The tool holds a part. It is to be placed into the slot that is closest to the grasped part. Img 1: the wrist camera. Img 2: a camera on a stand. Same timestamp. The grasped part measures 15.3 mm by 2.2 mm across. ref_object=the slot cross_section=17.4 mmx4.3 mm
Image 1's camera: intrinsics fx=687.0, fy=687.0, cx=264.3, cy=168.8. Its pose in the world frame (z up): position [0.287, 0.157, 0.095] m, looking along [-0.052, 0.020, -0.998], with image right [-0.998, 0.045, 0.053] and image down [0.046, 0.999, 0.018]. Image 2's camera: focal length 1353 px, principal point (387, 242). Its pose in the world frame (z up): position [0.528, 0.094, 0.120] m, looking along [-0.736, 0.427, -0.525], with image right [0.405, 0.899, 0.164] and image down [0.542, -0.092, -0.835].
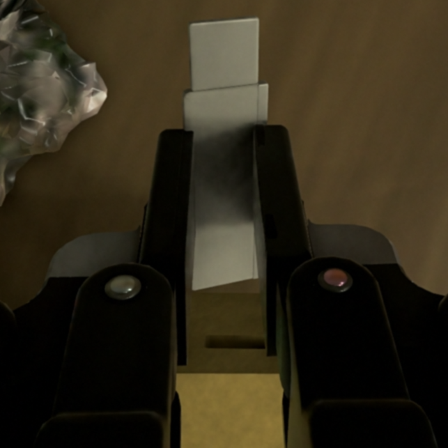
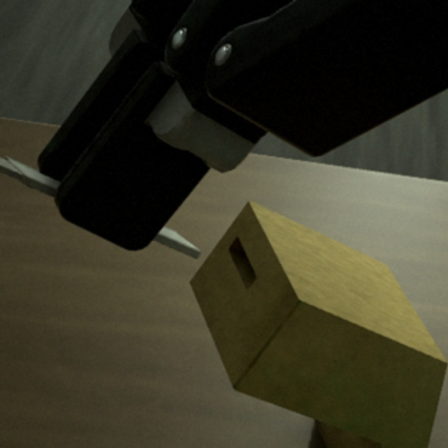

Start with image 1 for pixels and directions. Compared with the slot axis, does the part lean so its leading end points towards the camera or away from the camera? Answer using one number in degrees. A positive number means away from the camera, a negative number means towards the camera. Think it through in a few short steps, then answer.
Leading end at (225, 281)
50 mm back along its center line: (224, 52)
If it were straight, that would be at (229, 51)
The difference has a component of 1.1 px towards the camera
At about 2.05 px/mm, that's 1.1 / 2.05 = 0.5 mm
Its back end leans asin(0.5 / 50) = 1° that way, so its leading end points away from the camera
Answer: 1

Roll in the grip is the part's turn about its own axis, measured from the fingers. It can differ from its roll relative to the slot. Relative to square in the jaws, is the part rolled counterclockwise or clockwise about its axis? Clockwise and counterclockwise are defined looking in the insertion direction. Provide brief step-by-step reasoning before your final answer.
Across its leading end, its midline runs from (189, 289) to (260, 274)
Square in the fingers, that would run from (188, 282) to (262, 281)
So it's rolled about 16° counterclockwise
Answer: counterclockwise

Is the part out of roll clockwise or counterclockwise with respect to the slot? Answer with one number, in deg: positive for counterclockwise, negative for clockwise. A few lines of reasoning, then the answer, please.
Across its leading end, its midline runs from (189, 289) to (260, 274)
Matched to the slot, that would run from (188, 281) to (262, 281)
So it's rolled about 17° counterclockwise
Answer: 17

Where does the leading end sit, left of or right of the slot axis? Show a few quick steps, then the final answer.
Leading end at (225, 281), slot at (243, 342)
Gap along the axis ≈ 17.1 mm
Pushed straight in, it lands at (224, 343)
Its miss has a component of 19.6 px left
Scale that way ≈ 4.56 px/mm
Offset = 19.6 / 4.56 = 4.3 mm
Answer: left

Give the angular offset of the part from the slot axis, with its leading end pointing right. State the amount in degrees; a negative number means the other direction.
1
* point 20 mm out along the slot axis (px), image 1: (246, 269)
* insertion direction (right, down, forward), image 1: [-0.04, 0.87, 0.50]
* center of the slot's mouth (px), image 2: (242, 262)
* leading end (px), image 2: (187, 245)
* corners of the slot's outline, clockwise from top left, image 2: (237, 235), (257, 276), (247, 290), (227, 249)
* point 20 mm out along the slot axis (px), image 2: (171, 231)
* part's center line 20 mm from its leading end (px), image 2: (112, 212)
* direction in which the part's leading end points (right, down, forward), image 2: [0.72, 0.35, 0.60]
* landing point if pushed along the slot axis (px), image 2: (248, 271)

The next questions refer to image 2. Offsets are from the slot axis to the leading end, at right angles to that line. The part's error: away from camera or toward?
Toward the camera.

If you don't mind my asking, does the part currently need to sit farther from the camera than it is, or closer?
farther
